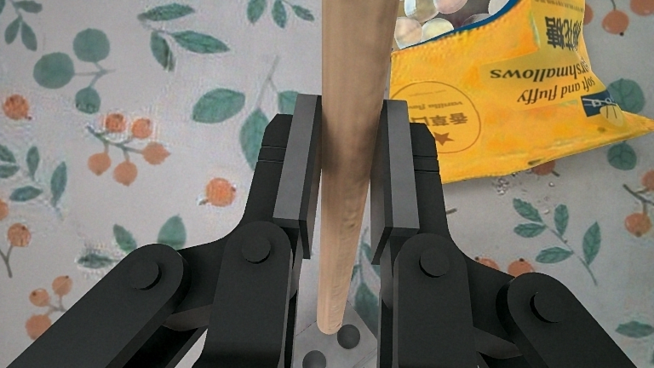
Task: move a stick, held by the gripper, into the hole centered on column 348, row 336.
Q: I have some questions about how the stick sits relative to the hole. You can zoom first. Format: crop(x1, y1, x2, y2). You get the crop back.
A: crop(280, 260, 380, 360)
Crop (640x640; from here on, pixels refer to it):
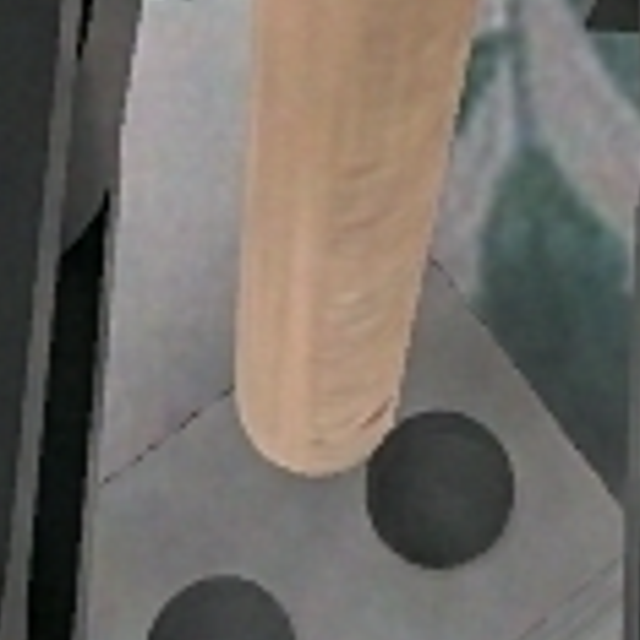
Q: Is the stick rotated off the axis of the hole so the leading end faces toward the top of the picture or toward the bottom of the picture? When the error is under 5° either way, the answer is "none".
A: none
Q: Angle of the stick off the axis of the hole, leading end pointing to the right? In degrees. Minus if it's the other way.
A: -7
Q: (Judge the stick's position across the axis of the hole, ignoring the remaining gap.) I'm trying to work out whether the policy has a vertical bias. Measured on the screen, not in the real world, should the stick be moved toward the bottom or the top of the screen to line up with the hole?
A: Bottom
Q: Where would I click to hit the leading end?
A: (317, 394)
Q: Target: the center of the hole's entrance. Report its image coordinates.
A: (439, 487)
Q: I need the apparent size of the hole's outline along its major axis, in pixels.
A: 159
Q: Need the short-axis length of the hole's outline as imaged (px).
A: 149
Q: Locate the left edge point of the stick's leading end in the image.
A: (236, 393)
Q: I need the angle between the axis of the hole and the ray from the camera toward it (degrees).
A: 13
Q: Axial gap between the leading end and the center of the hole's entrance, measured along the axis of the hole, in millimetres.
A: Can't tell exactly when looking along the axis: probably 11 to 36 mm. A look from the side would settle it.
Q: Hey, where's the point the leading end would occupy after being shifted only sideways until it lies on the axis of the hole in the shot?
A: (425, 407)
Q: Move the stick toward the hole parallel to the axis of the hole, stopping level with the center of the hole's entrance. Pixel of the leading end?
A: (342, 475)
